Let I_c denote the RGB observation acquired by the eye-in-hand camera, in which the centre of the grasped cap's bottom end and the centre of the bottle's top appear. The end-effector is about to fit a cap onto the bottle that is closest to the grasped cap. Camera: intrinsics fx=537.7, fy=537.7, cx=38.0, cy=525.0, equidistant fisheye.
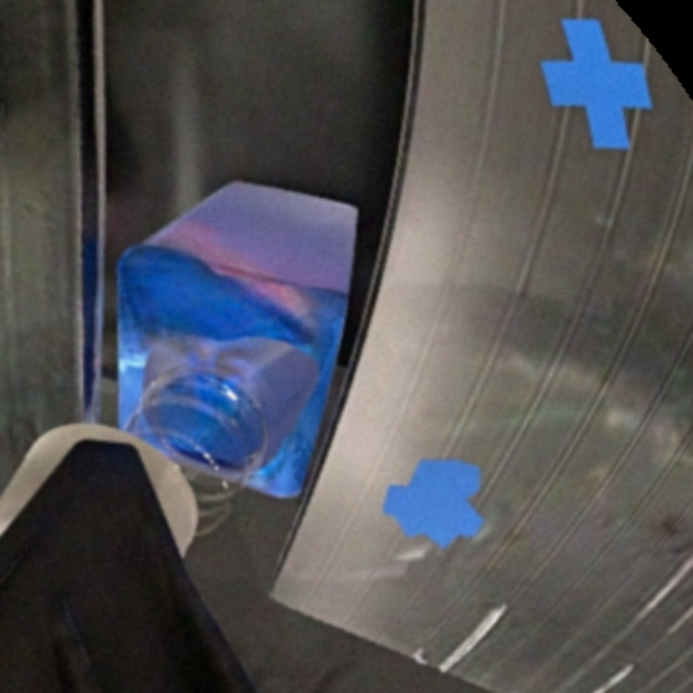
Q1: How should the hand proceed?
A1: Tilt the cap's back end 4.6° to the left, pivoting on its leading end. Move the cap 10.1 mm to the right and 3.9 mm further from the camera. Then push it straight on.
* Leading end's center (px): (109, 497)
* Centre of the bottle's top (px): (166, 488)
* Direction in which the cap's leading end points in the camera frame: [0.44, -0.71, 0.55]
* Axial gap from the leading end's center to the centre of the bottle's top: 15.2 mm
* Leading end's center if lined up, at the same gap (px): (141, 530)
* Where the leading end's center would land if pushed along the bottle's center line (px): (136, 456)
